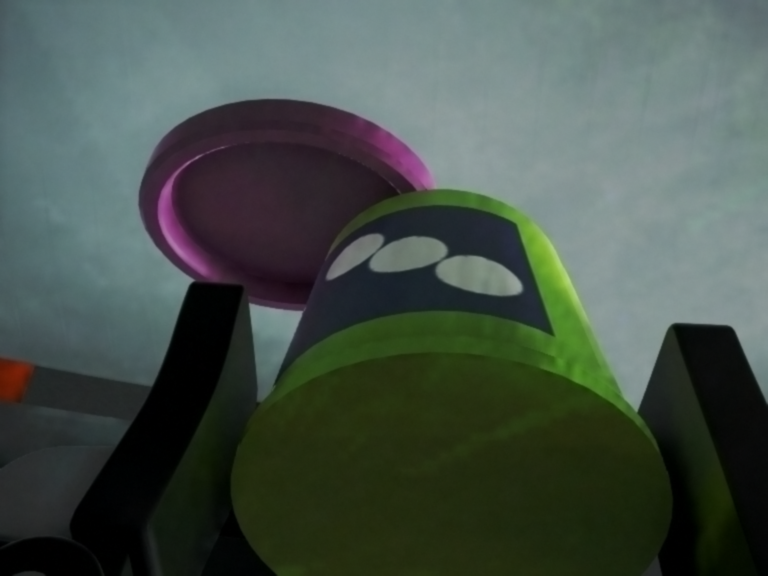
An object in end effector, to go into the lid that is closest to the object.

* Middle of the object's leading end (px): x=441, y=286
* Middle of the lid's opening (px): x=289, y=234
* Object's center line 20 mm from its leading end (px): x=437, y=365
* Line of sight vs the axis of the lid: 52°
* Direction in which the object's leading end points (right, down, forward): [0.09, -0.54, 0.83]
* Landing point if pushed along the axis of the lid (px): x=443, y=243
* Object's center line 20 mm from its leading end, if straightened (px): x=435, y=398
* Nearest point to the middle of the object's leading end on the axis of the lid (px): x=280, y=276
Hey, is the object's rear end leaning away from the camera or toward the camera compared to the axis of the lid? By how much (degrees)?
Toward, 21°
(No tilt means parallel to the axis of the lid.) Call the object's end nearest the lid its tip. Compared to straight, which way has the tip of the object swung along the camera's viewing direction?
Away from the camera
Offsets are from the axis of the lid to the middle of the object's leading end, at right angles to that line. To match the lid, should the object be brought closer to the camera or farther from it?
Farther
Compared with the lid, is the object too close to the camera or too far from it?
Too close
